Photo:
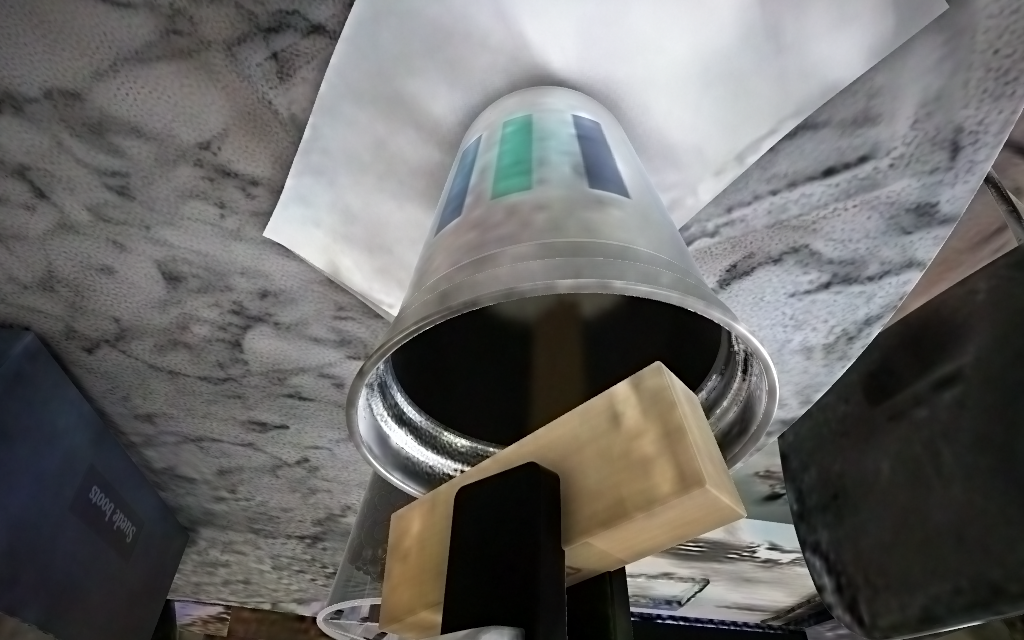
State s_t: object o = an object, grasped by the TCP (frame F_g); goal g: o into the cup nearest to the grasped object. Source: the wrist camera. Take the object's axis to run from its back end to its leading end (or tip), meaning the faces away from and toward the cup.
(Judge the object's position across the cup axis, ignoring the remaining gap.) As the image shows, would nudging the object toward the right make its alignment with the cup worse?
No
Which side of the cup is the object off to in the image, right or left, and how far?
Left, 6.4 mm
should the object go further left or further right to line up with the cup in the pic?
further right
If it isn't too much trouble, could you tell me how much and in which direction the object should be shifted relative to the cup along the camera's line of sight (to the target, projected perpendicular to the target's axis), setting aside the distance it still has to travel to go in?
5.3 mm away from the camera
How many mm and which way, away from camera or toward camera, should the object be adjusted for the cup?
5.3 mm away from the camera.
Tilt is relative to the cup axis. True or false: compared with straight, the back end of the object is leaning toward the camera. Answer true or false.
true
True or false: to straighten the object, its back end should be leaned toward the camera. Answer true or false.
false
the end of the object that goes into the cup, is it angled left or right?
left
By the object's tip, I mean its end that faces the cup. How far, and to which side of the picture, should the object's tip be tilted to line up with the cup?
5° to the right
